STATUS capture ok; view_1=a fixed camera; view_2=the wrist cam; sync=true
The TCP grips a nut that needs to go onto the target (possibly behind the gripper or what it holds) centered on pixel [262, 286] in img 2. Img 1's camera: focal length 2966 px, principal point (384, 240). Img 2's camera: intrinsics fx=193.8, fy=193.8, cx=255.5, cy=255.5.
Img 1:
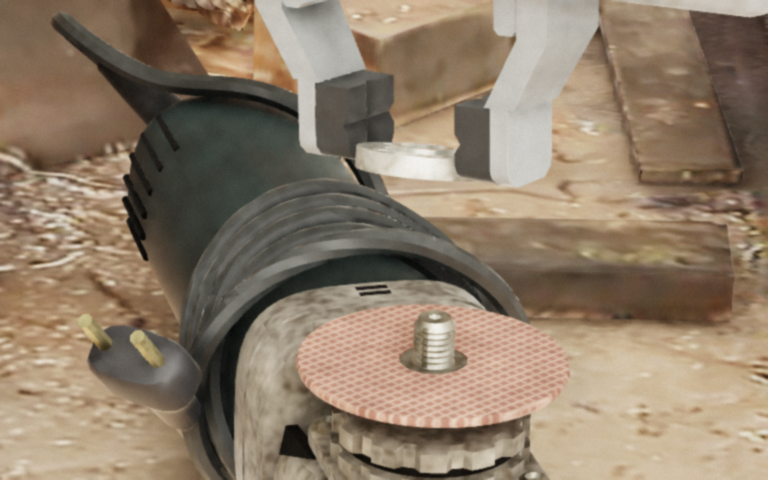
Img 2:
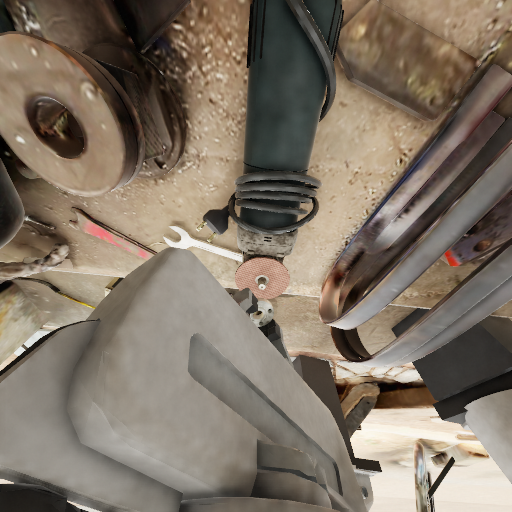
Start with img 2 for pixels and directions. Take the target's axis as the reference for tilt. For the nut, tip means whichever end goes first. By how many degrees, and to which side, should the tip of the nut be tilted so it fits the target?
8.5° to the right
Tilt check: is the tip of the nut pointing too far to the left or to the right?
left
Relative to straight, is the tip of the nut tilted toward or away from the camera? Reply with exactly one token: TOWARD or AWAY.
AWAY
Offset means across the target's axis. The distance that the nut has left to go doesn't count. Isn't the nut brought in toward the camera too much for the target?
Yes
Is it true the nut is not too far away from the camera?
Yes
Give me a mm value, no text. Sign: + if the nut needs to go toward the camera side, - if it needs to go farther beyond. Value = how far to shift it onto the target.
-2.3
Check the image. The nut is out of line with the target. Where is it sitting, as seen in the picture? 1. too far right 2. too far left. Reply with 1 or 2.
2
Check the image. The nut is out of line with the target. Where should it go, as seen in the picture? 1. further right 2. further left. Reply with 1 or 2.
1
